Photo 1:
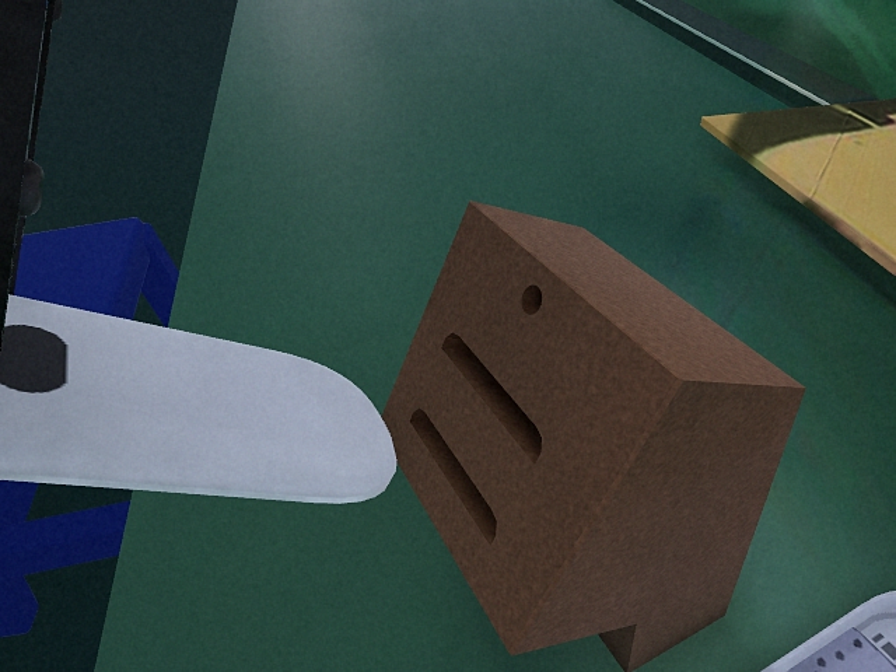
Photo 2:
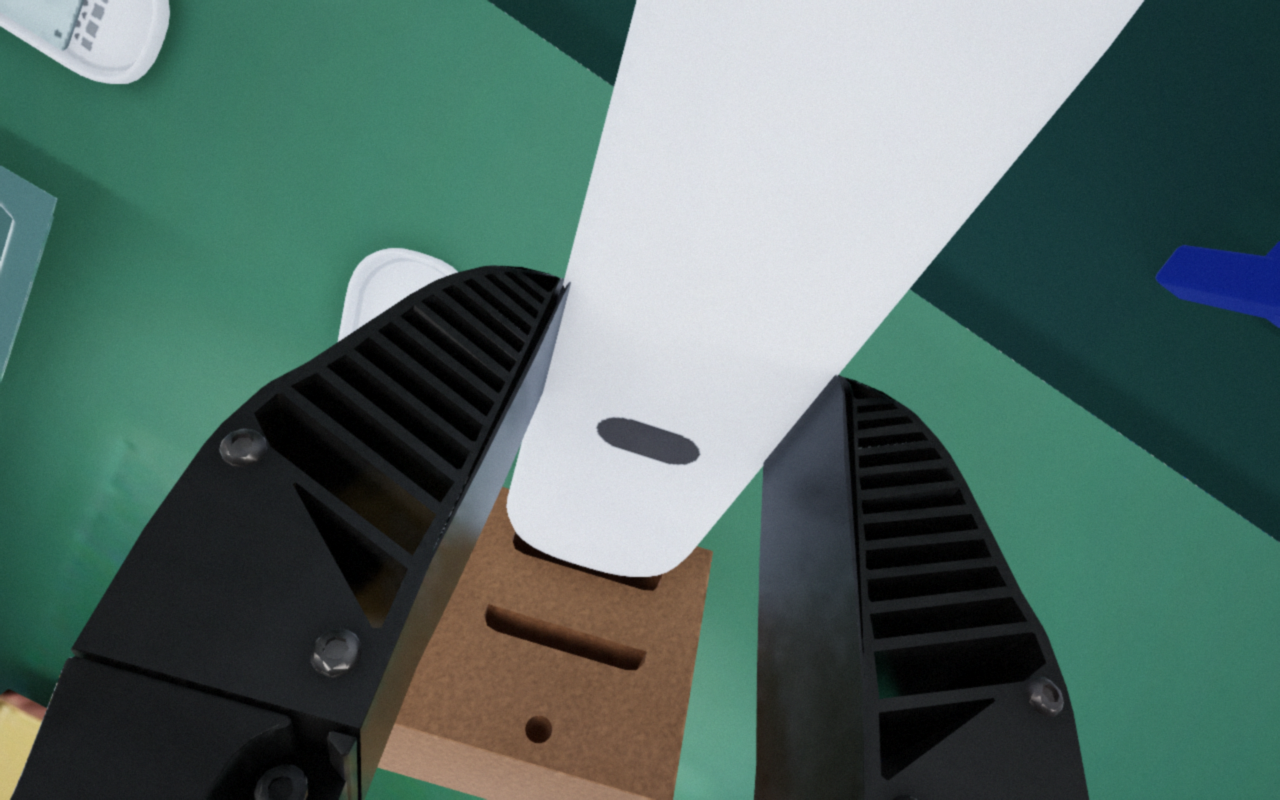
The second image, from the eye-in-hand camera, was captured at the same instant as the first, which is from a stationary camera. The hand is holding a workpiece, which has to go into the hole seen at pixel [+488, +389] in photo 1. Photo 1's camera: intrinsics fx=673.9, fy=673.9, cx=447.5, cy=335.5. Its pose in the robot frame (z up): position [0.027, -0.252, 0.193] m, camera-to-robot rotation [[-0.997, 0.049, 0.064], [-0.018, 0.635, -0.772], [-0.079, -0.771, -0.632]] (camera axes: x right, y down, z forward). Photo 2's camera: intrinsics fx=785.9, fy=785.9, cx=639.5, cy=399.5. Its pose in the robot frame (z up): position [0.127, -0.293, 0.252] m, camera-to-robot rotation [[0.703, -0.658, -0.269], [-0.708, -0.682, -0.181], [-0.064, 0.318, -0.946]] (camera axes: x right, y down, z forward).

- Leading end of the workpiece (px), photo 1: (383,429)
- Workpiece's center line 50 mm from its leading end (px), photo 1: (95,385)
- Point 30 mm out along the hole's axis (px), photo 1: (357,383)
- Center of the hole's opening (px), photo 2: (564,639)
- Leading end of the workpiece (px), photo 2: (582,558)
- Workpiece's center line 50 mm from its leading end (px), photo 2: (638,453)
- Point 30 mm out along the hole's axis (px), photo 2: (586,579)
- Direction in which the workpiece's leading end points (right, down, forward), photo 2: [-0.25, 0.52, 0.82]
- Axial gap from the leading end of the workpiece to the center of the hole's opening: 22 mm
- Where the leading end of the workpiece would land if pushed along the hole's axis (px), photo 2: (567,602)
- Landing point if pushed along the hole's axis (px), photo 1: (476,429)
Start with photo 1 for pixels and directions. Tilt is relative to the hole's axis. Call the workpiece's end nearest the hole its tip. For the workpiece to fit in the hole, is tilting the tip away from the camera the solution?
No
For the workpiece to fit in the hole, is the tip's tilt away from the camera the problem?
Yes
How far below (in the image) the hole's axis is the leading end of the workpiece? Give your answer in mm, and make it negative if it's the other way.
8
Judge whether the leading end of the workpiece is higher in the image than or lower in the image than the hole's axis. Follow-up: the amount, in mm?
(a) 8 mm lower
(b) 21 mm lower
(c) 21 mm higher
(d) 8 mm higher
a
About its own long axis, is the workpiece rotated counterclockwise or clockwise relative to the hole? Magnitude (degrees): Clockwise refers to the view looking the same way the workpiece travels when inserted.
Counterclockwise, 2°
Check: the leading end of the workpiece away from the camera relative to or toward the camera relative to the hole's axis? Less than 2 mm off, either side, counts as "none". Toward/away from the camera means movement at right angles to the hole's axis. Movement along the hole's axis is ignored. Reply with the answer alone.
Away
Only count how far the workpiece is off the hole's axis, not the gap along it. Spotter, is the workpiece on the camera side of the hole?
No
